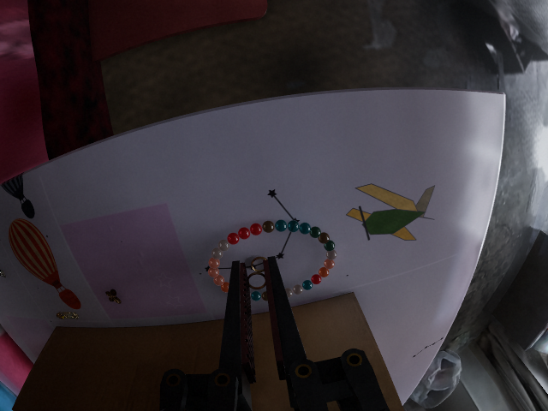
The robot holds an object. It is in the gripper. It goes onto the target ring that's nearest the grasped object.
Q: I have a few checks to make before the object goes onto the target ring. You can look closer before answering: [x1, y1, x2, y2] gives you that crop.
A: [180, 230, 280, 330]
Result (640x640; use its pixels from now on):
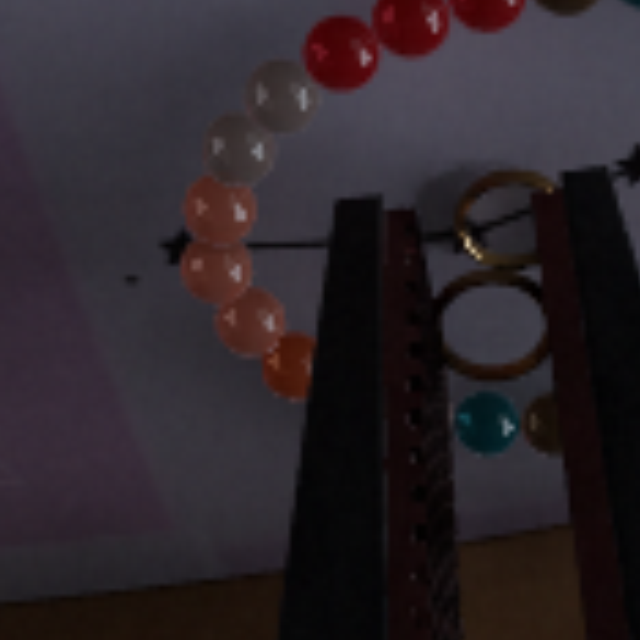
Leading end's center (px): (489, 321)
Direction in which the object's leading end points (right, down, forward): [-0.09, -0.27, 0.96]
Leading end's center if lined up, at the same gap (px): (528, 323)
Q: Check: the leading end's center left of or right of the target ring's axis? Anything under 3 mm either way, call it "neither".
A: Left
